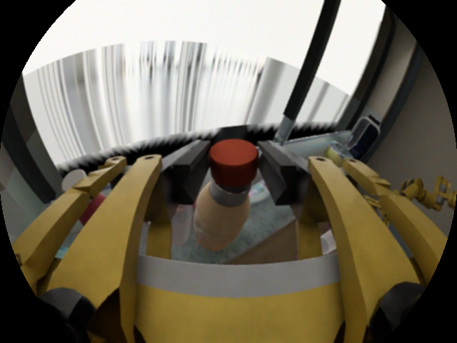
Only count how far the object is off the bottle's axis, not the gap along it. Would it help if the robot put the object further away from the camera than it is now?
No

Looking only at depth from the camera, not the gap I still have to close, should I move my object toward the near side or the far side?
Toward the near side.

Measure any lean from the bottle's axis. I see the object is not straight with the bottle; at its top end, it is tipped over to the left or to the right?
It is tipped to the left.

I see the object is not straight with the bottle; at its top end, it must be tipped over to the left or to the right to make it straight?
It must be tipped to the right.

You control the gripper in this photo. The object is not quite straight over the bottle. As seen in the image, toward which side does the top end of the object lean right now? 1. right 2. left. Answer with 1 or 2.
2

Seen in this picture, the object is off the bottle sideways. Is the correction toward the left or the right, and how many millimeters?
Toward the right, 1 mm

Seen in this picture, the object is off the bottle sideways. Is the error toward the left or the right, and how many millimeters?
Toward the left, 1 mm
